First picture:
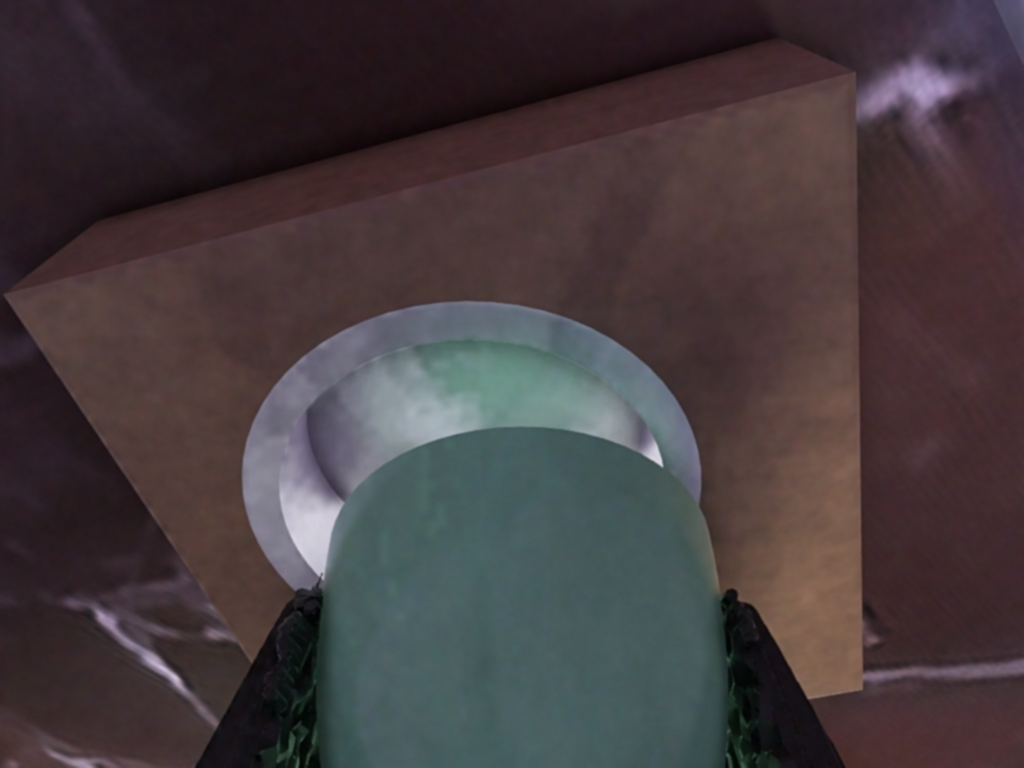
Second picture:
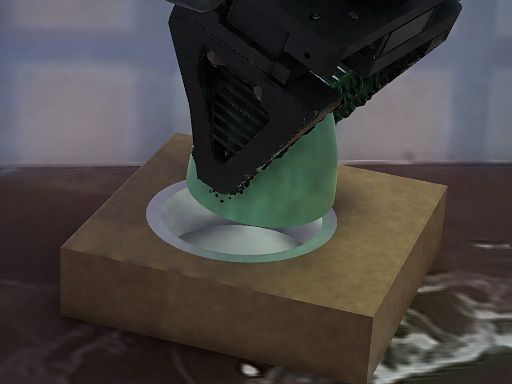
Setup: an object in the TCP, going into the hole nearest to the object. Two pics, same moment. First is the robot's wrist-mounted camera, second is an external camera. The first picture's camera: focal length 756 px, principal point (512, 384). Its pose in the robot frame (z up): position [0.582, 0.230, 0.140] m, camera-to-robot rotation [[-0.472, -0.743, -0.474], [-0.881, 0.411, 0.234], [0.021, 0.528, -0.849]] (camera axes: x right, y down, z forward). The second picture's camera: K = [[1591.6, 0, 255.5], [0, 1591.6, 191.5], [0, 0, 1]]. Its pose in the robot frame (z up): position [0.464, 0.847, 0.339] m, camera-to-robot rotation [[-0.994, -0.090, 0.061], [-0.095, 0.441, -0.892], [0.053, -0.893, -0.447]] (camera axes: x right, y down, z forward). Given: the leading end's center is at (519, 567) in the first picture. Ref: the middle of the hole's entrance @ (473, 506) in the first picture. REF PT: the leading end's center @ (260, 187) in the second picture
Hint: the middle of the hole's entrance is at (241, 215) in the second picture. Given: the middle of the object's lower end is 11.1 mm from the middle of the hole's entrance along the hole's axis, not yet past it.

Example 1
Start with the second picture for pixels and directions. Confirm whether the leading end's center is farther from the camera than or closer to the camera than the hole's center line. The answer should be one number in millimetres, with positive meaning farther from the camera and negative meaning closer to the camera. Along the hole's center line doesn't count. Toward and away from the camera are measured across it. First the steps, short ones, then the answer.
The second picture: leading end at (260, 187), hole at (241, 215)
The first picture: leading end at (519, 567), hole at (473, 506)
Let g be the gap along the axis, d the offset away from the second picture's camera, and s the offset to the right in the second picture
s ≈ 6.9 mm
In the second picture it looks 11.9 mm out along the axis: 0.89 g + 0.46 d = 11.9
In the first picture it looks 7.7 mm across the axis (right is positive): 0.82 d + 0.58 s = 7.7
Solving: g = 11.0 mm, d = 4.5 mm
=> 4.5
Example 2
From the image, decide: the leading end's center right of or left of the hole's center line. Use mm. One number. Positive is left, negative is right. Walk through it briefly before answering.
Leading end at (260, 187), hole at (241, 215)
Gap along the axis ≈ 11.1 mm
Pushed straight in, it lands at (259, 211)
Its miss has a component of 17.0 px right
Scale that way ≈ 2.45 px/mm
Offset = 17.0 / 2.45 = 6.9 mm
=> -6.9
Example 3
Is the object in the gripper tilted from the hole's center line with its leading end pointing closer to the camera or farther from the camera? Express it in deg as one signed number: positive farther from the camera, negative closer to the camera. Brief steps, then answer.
If it were straight, the object would be seen about 64° from end-on
It's seen about 60° from end-on
Its tail end leans 64 - 60 = 4° closer to the camera, so its leading end points farther from the camera
=> 4
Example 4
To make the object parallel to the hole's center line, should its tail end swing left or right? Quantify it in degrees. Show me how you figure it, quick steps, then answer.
Leading end at (260, 187)
10 mm back along its center line: (263, 166)
If it were straight, that would be at (261, 165)
The difference has a component of 1.9 px right
At about 2.48 px/mm, that's 1.9 / 2.48 = 0.8 mm
Its tail end leans asin(0.8 / 10) = 5° that way, so its leading end points left
=> Left, 5 degrees
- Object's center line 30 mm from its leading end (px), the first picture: (522, 753)
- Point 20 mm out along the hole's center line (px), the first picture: (470, 596)
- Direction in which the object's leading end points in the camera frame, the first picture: [0.00, -0.61, 0.79]
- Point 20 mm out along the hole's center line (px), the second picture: (244, 171)
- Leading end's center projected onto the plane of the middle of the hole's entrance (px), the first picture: (517, 521)
